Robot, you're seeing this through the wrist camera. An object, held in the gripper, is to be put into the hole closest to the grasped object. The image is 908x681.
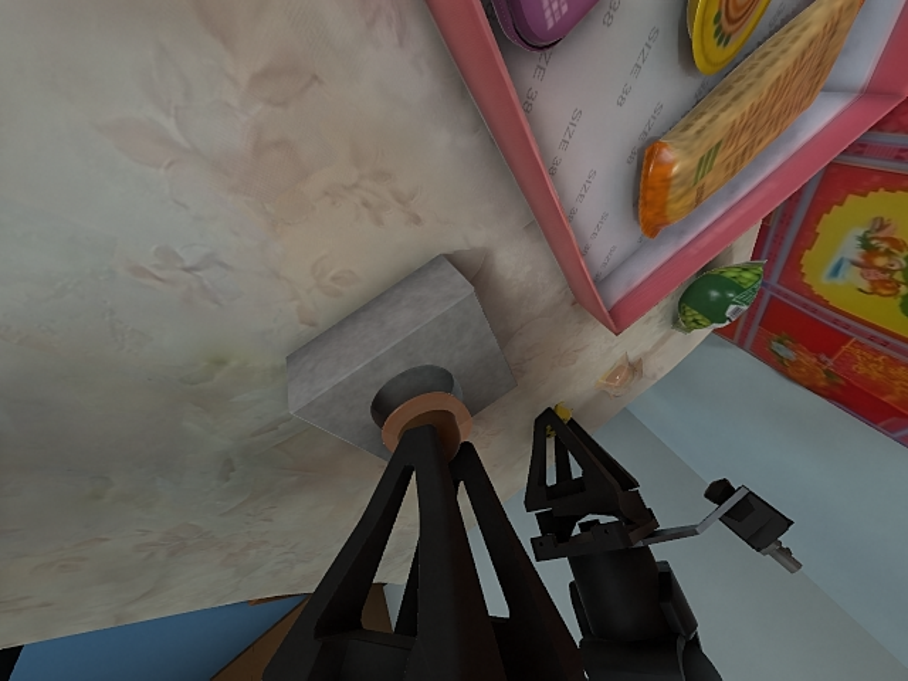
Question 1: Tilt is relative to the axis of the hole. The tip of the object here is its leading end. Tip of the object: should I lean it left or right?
Left.

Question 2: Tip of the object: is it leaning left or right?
Right.

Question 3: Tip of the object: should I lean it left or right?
Left.

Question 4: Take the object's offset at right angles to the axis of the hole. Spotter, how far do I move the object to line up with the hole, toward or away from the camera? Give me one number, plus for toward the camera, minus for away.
+9.2 mm

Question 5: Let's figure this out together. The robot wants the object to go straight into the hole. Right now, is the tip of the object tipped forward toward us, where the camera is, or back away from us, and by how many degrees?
Back away from us, 4 degrees.
